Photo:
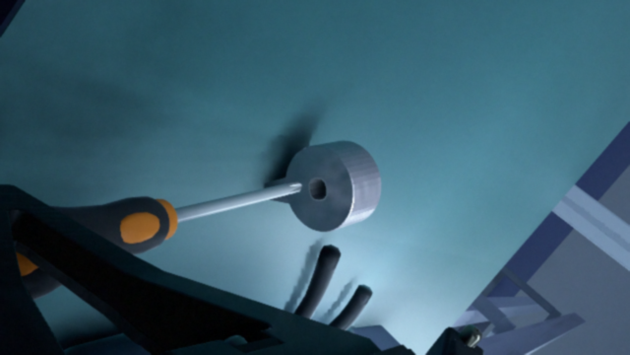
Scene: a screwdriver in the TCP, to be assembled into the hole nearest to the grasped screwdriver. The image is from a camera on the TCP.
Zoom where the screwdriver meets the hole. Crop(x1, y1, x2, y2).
crop(220, 140, 340, 260)
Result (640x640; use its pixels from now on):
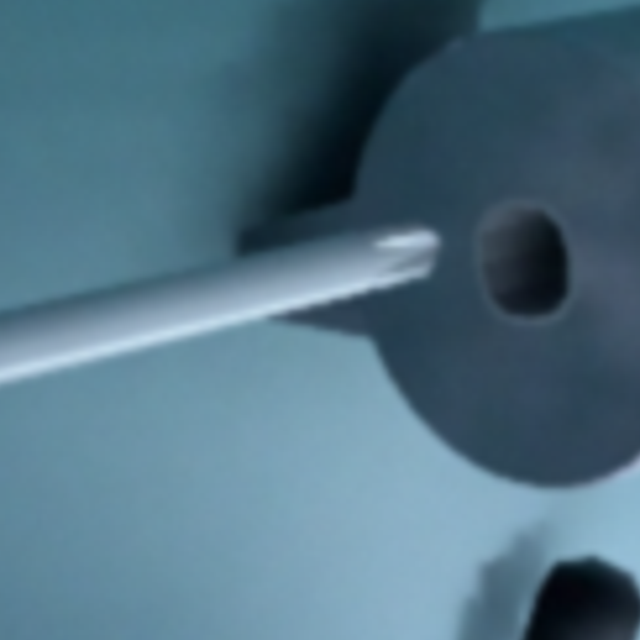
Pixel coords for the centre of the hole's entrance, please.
(524,262)
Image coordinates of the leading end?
(432,244)
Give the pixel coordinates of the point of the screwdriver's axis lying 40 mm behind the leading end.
(120,318)
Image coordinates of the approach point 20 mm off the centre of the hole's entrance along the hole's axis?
(338,310)
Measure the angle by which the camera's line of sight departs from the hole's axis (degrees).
40°
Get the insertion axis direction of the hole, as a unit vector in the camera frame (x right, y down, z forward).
[0.62, -0.15, 0.77]
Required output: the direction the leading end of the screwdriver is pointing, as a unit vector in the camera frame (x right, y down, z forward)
[0.47, -0.10, 0.88]
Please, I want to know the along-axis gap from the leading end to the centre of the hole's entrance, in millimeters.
1.9 mm
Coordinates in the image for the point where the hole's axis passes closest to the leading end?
(507,266)
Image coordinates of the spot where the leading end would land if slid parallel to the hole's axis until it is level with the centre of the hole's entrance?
(449,240)
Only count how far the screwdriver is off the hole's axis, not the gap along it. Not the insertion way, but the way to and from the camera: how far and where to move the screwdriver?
6.3 mm closer to the camera
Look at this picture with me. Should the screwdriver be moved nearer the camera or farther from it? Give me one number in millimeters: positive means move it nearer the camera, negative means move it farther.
+6.3 mm
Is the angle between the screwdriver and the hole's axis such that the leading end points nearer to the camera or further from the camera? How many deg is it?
Further, 11°
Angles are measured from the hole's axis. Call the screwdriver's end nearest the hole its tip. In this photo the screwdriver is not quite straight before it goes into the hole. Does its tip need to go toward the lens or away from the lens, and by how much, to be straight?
Toward the lens, 11°
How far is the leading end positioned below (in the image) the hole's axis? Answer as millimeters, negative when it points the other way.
-2.8
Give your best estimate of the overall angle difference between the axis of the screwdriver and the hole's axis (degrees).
11°
